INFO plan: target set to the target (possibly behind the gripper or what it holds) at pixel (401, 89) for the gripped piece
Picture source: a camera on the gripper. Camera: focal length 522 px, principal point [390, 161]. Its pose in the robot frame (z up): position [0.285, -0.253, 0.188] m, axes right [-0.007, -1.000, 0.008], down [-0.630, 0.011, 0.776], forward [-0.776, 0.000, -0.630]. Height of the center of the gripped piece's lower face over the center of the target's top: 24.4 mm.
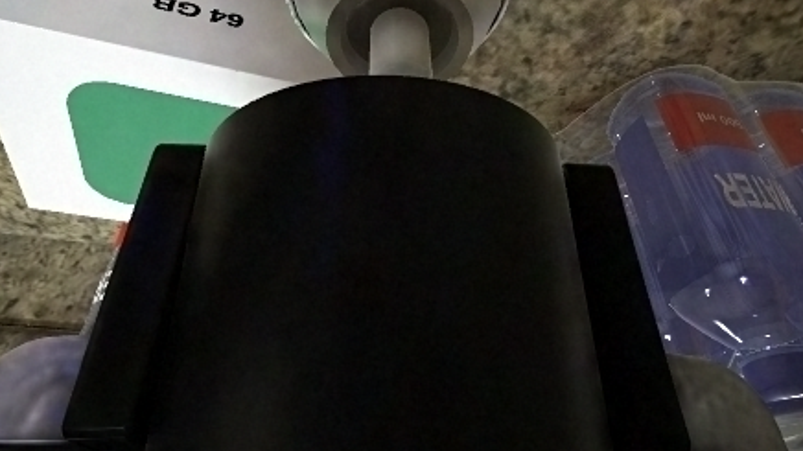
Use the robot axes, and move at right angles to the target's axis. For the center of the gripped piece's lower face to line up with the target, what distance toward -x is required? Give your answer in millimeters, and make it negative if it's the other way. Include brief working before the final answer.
Move to the right ≈ 3.3 mm, along [0.01, -1.00, 0.00]
Move away from the viewer ≈ 3.9 mm, along [-1.00, -0.01, 0.00]
x: 3.3 × 0.01 + 3.9 × -1.0 = -3.9 mm
Final answer: 3.9

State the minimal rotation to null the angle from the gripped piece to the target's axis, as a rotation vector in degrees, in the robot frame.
[1, 10, 0]

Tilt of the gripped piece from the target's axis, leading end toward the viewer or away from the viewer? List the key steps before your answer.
If it were straight, the gripped piece would be seen about 53° from end-on
It's seen about 63° from end-on
Its back end leans 63 - 53 = 10° away from the viewer, so its leading end points toward the viewer
Final answer: Toward

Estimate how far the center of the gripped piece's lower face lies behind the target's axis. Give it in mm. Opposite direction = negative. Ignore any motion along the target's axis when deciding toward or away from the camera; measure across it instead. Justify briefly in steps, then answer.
Leading end at [383, 181], target at [401, 89]
Gap along the axis ≈ 24.4 mm
Pushed straight on, it lands at [383, 73]
Its miss has a component of 15.9 px toward the viewer
Scale that way ≈ 4.09 px/mm
Offset = 15.9 / 4.09 = 3.9 mm
Final answer: -3.9

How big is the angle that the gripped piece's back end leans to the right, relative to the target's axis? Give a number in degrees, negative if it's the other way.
-1

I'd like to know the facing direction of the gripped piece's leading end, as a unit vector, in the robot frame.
[0.17, -0.01, -0.99]

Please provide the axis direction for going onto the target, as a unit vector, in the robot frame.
[0.00, 0.00, -1.00]

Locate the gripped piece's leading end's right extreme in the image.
[553, 180]

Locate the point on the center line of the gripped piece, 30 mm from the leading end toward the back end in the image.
[381, 399]

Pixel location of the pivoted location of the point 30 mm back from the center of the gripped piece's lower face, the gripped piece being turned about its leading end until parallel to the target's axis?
[382, 391]
